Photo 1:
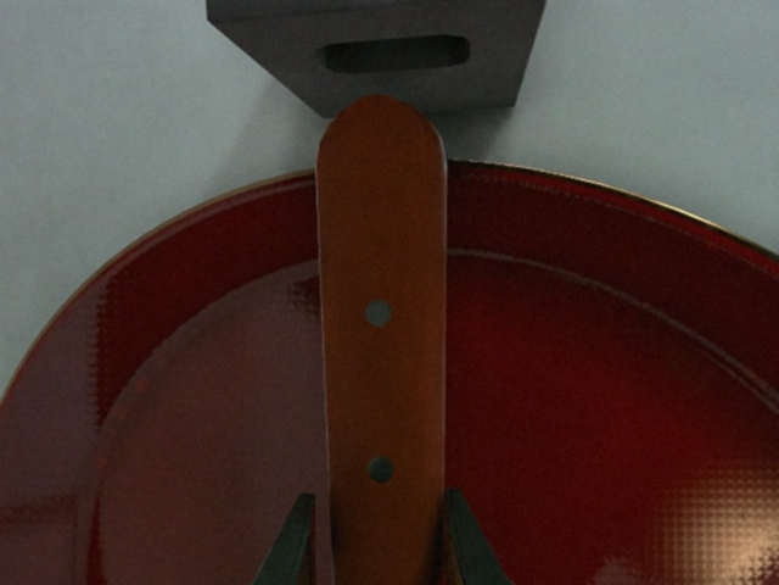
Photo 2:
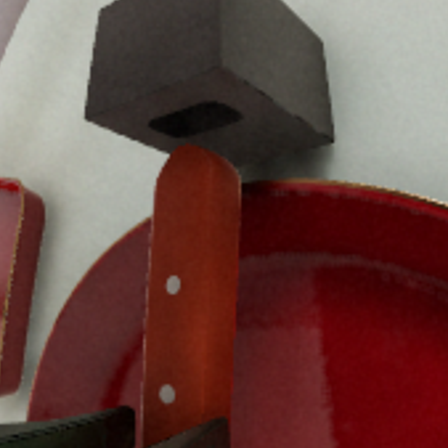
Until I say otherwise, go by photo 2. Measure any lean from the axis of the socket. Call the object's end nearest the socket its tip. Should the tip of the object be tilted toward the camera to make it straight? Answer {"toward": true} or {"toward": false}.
{"toward": true}
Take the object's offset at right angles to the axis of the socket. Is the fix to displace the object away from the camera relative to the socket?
No
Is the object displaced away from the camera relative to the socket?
Yes
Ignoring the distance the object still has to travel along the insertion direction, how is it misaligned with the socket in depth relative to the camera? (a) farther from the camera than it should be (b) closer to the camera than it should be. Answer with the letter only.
a
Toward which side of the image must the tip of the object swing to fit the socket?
Left
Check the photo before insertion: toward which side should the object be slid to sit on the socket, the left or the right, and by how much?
The left, 1.6 mm
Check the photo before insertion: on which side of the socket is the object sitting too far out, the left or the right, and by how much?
The right, 1.6 mm
